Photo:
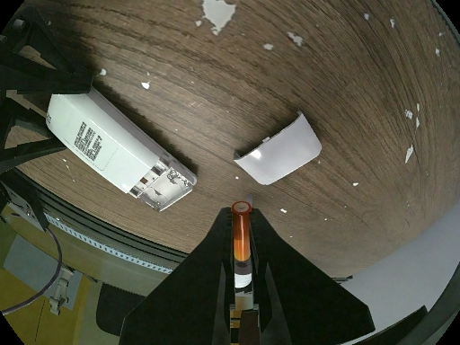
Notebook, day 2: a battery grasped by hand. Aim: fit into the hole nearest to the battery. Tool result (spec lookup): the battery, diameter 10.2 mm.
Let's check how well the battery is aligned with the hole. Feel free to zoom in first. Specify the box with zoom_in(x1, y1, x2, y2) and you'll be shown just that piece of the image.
zoom_in(200, 200, 300, 300)
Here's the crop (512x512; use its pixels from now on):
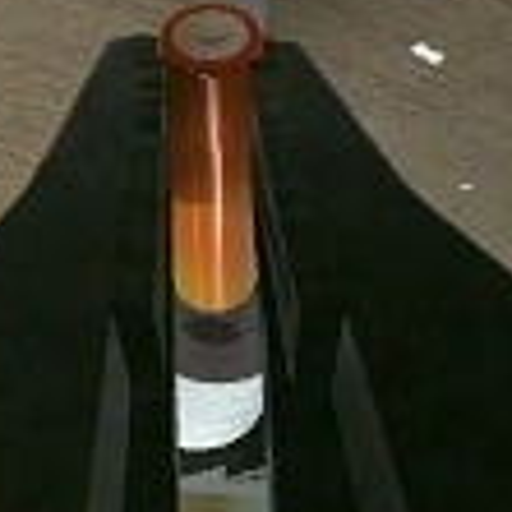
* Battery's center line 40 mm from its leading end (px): [211, 59]
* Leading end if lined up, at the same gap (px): [218, 294]
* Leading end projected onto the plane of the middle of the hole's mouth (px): [212, 291]
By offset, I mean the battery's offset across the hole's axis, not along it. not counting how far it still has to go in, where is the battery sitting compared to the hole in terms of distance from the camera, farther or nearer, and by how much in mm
farther, 1.8 mm
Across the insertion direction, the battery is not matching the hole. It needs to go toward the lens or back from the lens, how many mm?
Toward the lens, 1.8 mm.
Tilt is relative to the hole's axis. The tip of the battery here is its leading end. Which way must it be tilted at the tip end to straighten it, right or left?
left
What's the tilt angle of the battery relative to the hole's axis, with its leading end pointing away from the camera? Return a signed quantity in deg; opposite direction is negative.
-10
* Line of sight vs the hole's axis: 22 degrees
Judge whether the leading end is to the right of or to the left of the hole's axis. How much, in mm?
Left, 0.8 mm
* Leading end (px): [214, 281]
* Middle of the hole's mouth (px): [216, 304]
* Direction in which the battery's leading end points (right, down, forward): [0.05, 0.86, 0.51]
